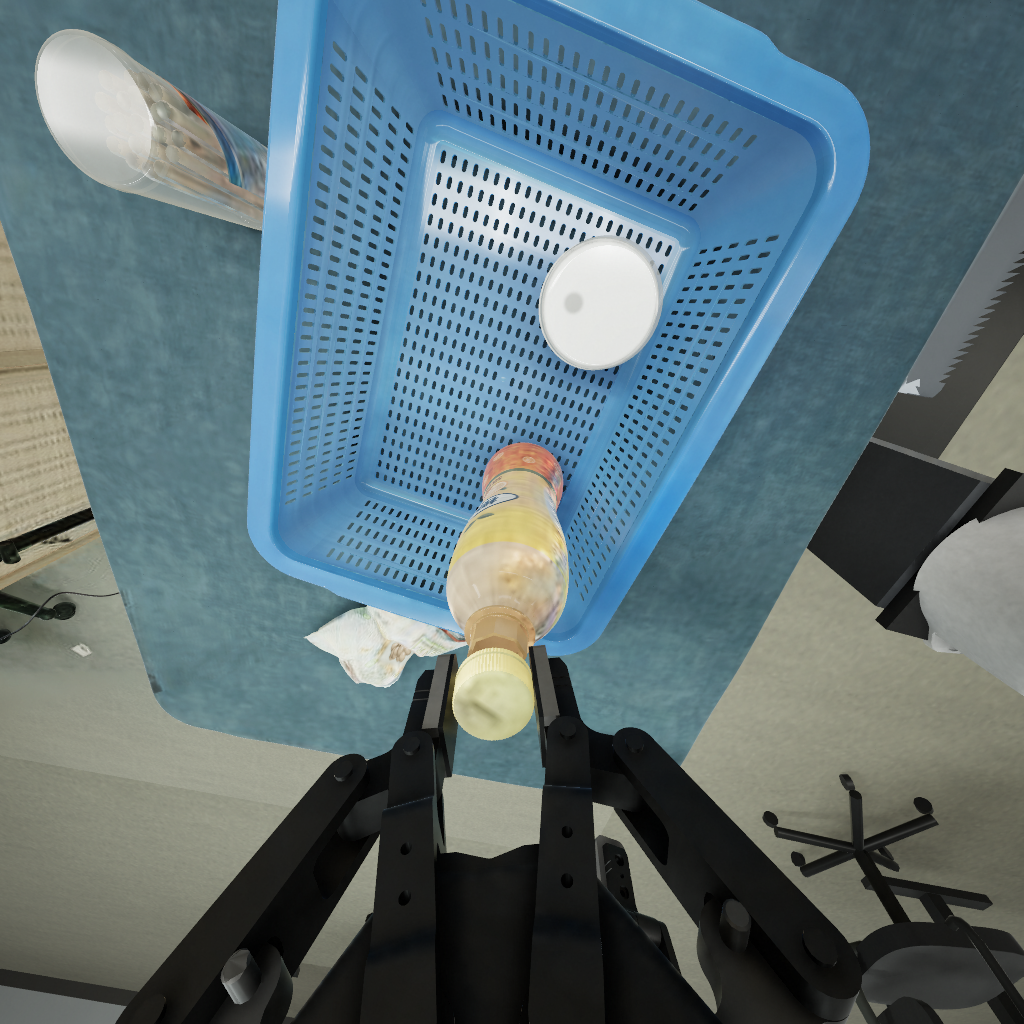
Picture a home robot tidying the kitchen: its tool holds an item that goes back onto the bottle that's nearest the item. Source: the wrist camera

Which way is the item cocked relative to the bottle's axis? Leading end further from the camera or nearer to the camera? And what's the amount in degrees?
14° further
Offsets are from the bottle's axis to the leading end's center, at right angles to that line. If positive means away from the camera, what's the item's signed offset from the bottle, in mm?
+1.8 mm
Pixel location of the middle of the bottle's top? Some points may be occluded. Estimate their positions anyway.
(496, 656)
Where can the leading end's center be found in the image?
(494, 682)
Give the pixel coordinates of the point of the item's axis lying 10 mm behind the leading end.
(494, 699)
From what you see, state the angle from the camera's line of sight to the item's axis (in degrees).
35
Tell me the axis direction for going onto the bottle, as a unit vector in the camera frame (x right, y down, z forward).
[0.06, -0.43, 0.90]
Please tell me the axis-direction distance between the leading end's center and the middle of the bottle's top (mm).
12.0
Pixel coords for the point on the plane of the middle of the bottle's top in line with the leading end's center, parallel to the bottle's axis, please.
(497, 659)
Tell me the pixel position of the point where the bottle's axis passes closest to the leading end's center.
(493, 679)
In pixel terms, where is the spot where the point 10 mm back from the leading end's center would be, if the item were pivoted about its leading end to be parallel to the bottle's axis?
(491, 704)
